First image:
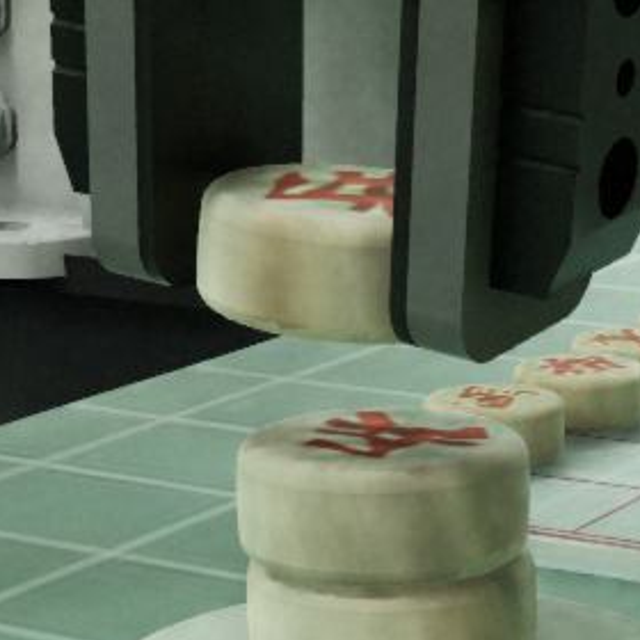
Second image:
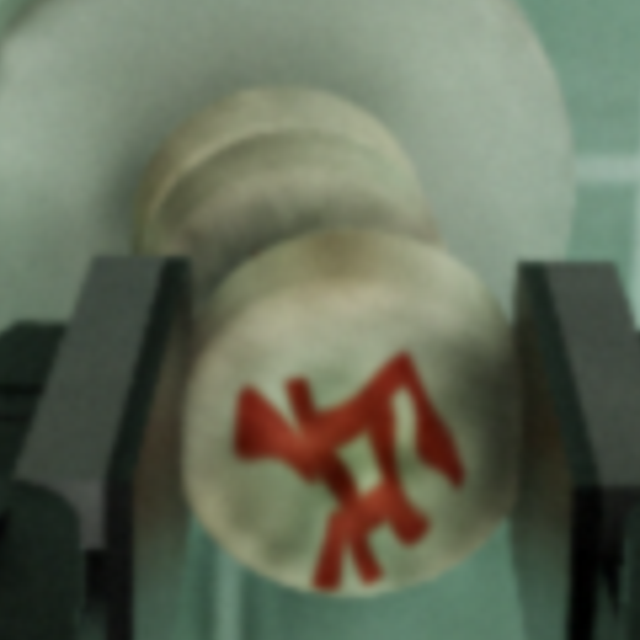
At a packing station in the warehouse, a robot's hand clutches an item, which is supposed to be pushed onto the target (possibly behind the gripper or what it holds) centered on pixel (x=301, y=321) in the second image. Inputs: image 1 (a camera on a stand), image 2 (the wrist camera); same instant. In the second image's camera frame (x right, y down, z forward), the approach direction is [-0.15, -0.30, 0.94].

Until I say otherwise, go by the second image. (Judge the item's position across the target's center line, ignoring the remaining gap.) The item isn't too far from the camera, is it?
No, it isn't.
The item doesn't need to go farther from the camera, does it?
Yes, it does.
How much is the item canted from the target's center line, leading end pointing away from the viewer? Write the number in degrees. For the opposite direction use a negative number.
1.2
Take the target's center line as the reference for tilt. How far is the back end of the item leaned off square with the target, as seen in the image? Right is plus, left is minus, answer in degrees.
-6.7°
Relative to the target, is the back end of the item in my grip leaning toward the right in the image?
No
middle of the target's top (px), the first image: (381, 437)
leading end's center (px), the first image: (342, 308)
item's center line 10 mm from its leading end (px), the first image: (352, 192)
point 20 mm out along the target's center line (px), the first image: (377, 205)
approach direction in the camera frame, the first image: [0.03, 0.96, 0.26]
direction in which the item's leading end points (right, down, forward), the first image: [-0.07, 0.94, 0.32]
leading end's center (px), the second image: (352, 375)
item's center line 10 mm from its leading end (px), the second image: (351, 450)
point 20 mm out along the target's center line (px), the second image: (328, 461)
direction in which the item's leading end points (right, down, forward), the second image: [-0.03, -0.30, 0.95]
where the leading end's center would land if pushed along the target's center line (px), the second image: (335, 301)
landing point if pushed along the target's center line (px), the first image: (345, 437)
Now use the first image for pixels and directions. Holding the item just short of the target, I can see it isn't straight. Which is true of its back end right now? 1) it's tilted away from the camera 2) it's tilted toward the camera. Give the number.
2
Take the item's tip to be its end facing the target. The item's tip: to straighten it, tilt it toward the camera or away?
Toward, by 3.6°.
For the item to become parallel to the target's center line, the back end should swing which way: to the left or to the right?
left
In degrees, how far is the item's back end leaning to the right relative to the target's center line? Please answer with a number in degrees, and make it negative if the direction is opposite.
5.8
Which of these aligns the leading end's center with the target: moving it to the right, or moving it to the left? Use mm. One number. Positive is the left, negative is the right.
-3.1
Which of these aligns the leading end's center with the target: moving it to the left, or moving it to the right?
right
